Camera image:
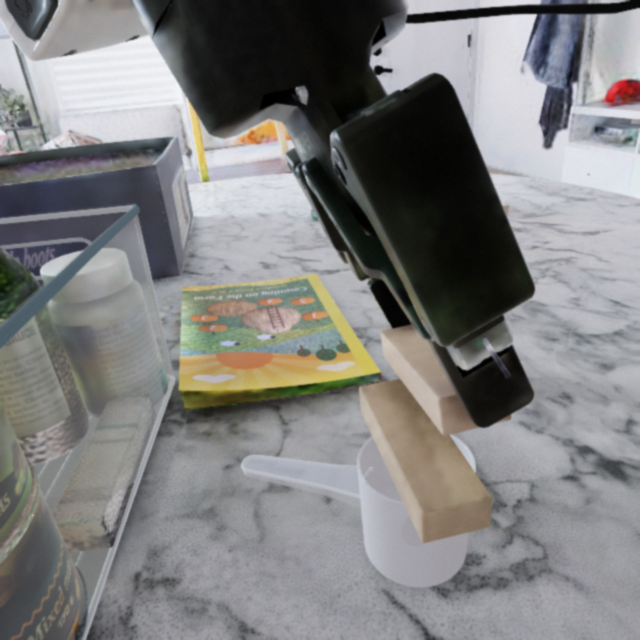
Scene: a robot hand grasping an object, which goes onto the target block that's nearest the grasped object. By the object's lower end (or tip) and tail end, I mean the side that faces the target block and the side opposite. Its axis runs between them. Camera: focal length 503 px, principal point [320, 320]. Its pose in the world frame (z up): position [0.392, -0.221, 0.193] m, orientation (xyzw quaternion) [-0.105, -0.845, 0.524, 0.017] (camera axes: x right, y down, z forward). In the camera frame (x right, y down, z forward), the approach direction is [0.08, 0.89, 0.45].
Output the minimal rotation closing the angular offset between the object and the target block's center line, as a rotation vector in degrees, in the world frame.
[-10, -4, 0]

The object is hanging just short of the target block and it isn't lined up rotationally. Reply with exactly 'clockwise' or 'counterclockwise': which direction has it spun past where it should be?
clockwise

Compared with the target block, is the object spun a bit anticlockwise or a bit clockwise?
clockwise

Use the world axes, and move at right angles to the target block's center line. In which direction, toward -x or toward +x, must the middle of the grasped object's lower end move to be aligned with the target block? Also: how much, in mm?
+x, 14.5 mm

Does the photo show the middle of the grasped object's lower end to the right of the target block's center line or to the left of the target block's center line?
right

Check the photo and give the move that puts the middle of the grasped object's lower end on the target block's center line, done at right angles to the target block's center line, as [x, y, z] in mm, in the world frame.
[14.5, 13.6, 0.0]

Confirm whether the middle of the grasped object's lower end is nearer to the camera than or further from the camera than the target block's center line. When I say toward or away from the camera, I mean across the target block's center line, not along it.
further

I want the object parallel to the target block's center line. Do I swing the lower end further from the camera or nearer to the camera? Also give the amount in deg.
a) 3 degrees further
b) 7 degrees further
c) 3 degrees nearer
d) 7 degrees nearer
b

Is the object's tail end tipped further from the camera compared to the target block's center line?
yes

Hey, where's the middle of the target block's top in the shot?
[415, 432]

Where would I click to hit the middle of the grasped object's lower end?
[437, 383]

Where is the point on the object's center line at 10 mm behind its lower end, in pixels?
[434, 361]

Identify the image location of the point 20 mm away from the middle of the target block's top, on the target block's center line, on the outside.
[415, 389]

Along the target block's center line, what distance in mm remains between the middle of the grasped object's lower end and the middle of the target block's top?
10.7 mm

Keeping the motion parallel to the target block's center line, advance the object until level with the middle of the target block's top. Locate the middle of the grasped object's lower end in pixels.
[436, 405]

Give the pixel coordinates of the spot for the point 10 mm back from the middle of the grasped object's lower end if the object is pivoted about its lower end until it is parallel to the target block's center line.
[437, 362]
